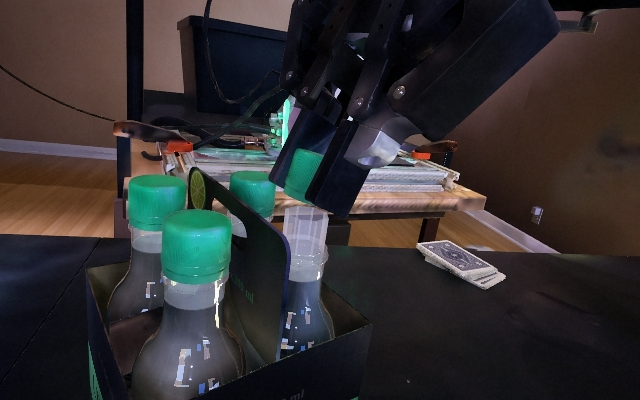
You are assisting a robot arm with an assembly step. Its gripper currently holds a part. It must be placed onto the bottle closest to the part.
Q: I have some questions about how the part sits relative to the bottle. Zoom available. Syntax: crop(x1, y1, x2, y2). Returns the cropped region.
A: crop(250, 120, 370, 240)
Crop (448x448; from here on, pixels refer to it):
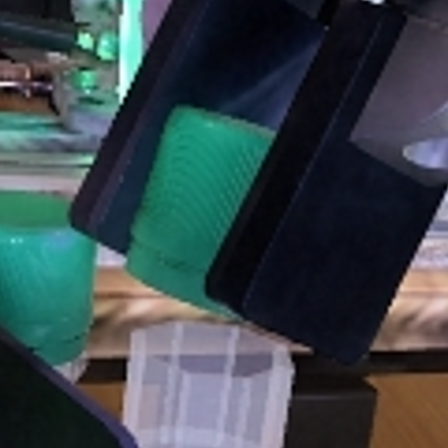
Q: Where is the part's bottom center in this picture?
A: [222, 297]
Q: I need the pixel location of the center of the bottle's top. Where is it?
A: [212, 349]
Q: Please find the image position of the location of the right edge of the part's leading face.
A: [321, 327]
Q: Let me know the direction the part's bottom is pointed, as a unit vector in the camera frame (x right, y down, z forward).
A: [-0.30, 0.94, 0.16]
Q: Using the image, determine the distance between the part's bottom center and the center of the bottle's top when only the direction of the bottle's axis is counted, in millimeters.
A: 6.9 mm
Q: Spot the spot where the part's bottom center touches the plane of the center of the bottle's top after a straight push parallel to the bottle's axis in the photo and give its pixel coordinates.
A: [215, 349]
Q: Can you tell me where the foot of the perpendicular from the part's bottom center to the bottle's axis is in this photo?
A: [219, 296]
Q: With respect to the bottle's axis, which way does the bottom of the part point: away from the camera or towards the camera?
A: Towards
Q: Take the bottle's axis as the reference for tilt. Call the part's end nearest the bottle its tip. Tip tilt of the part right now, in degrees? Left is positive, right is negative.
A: +9.5°
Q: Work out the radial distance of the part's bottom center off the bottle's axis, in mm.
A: 0.5 mm
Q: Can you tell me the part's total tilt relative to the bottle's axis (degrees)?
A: 12.7°
